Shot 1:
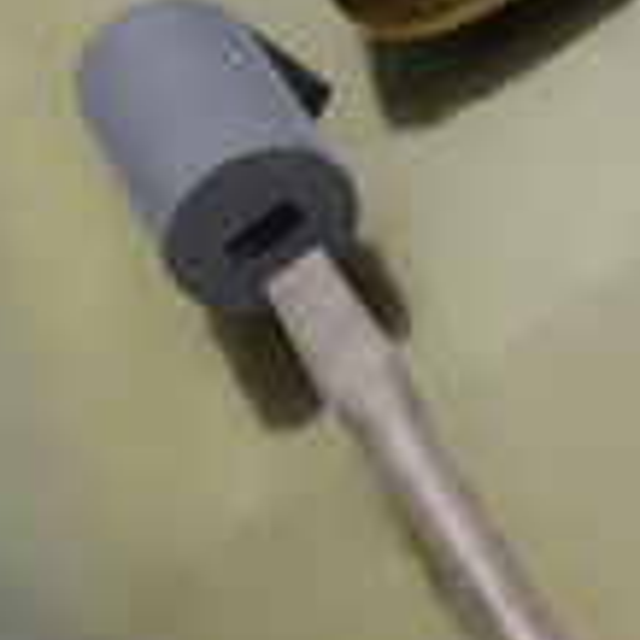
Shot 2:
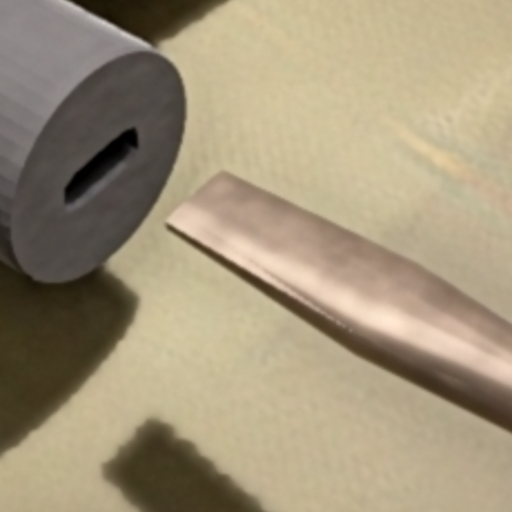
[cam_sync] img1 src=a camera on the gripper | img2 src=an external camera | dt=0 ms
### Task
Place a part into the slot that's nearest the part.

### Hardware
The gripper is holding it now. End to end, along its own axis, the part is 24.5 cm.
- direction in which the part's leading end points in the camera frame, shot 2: [-0.70, -0.40, 0.59]
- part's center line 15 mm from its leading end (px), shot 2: (353,290)
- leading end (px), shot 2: (195,199)
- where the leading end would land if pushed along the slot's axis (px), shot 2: (105,146)

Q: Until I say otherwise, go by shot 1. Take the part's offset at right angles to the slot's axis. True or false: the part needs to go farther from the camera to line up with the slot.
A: True

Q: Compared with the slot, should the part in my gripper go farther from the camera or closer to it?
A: It should go farther from the camera.
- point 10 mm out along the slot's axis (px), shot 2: (196,225)
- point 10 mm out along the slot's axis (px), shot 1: (299,288)
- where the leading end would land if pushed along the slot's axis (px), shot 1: (261,217)
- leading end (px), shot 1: (294,269)
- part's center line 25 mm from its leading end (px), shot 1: (388,420)

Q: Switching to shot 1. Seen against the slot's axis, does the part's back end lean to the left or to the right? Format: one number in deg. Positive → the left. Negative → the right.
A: 0

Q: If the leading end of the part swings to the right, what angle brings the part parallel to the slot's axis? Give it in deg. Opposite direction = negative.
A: 0
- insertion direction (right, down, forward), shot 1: [-0.50, -0.62, 0.61]
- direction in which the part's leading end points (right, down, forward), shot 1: [-0.50, -0.61, 0.62]
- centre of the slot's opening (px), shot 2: (101,168)
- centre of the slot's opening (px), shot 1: (265,233)
